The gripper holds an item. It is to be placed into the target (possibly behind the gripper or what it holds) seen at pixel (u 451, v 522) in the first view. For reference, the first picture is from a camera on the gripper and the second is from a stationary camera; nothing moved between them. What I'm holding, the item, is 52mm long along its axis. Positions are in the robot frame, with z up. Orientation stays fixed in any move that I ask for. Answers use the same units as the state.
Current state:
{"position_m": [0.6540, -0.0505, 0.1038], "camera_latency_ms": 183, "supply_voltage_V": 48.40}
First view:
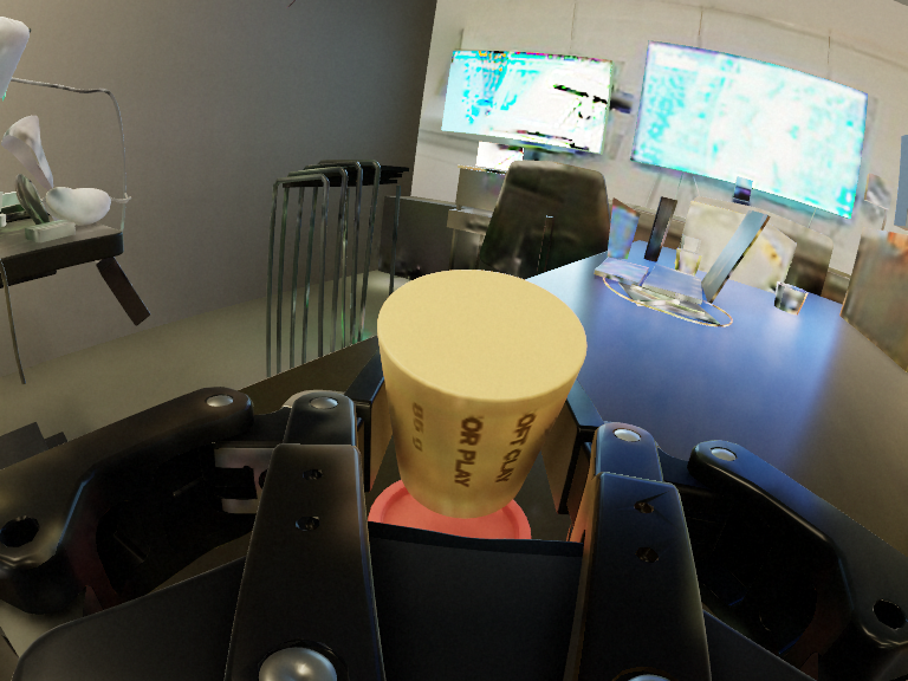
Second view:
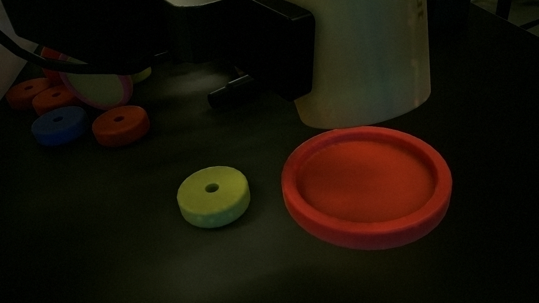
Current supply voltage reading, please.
48.40 V
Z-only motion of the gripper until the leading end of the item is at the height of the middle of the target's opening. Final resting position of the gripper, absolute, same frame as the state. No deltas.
[0.6540, -0.0505, 0.0784]
